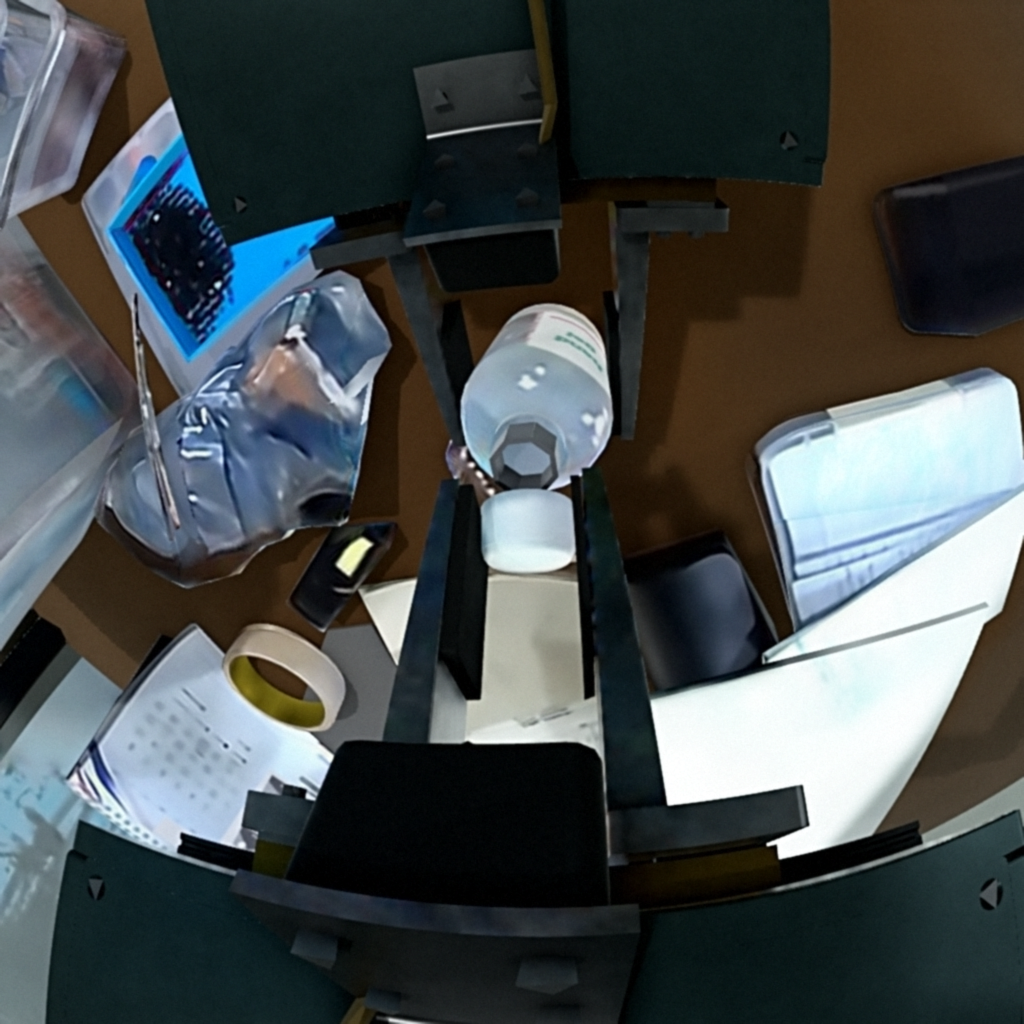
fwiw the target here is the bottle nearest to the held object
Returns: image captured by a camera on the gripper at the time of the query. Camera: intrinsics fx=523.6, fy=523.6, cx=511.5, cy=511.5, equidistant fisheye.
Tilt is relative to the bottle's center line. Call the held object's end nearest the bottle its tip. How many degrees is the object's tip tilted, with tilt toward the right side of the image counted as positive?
-12°

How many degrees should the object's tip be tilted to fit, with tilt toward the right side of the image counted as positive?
12°

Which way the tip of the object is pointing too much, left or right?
It points too much to the left.

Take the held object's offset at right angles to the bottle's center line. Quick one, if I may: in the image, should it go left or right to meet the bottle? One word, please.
left

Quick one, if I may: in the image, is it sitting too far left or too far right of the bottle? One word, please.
right

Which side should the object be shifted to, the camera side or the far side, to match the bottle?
The camera side, 6.8 mm.

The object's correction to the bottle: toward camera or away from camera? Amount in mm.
Toward camera, 6.8 mm.

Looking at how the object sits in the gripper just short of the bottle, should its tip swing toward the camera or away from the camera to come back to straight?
Its tip should swing 33° away from the camera.
